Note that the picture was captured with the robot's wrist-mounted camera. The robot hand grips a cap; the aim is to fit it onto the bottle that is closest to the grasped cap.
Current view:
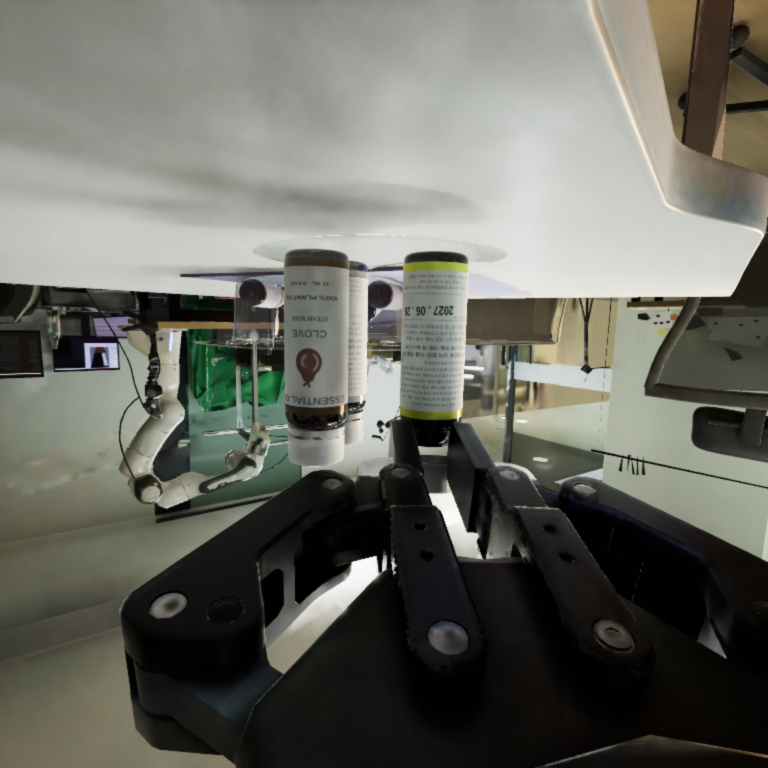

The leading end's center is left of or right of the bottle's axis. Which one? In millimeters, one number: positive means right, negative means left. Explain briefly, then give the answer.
Leading end at [424, 455], bottle at [429, 441]
Gap along the axis ≈ 5.3 mm
Pushed straight on, it lands at [424, 441]
Its miss has a component of 4.6 px left
Scale that way ≈ 2.61 px/mm
Offset = 4.6 / 2.61 = 1.8 mm
Final answer: -1.8
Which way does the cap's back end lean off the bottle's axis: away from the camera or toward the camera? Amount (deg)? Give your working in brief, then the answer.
Leading end at [424, 455]
10 mm back along its center line: [423, 481]
If it were straight, that would be at [423, 480]
The difference has a component of 2.6 px toward the camera
At about 0.88 px/mm, that's 2.6 / 0.88 = 3.0 mm
Its back end leans asin(3.0 / 10) = 17° that way, so its leading end points away from the camera
Final answer: Toward, 17 degrees
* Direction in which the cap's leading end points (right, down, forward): [0.04, -0.99, 0.16]
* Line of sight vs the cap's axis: 89 degrees
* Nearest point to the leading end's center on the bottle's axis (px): [429, 455]
